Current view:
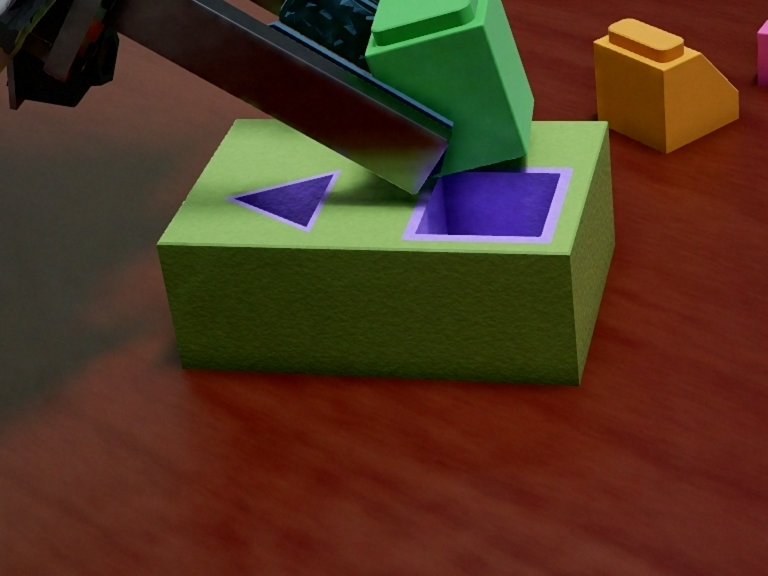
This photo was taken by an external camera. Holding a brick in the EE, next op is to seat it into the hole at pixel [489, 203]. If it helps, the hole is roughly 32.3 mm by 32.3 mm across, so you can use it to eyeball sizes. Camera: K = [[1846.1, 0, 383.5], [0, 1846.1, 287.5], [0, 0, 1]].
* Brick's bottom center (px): (474, 140)
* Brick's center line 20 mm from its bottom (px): (451, 75)
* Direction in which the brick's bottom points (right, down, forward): [0.33, 0.81, 0.48]
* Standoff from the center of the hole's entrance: 5.8 mm
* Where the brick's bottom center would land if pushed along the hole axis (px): (476, 160)
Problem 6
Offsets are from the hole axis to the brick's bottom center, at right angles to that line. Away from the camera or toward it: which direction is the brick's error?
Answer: Away from the camera.
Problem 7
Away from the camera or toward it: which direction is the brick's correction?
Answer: Toward the camera.
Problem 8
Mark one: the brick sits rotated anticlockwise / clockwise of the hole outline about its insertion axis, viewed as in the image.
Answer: anticlockwise
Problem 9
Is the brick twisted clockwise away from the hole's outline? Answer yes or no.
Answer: No
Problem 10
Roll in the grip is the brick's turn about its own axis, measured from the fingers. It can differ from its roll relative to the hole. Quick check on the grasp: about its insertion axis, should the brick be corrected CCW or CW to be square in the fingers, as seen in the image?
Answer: CW
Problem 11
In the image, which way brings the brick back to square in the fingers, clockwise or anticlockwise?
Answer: clockwise
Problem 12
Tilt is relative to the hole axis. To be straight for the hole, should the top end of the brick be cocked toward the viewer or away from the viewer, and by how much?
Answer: Toward the viewer, 2°
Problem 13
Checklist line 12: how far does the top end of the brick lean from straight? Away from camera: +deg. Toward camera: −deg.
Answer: 2°
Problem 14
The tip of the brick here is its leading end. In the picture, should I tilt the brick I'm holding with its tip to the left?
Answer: Yes
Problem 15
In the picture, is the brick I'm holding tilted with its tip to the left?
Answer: No
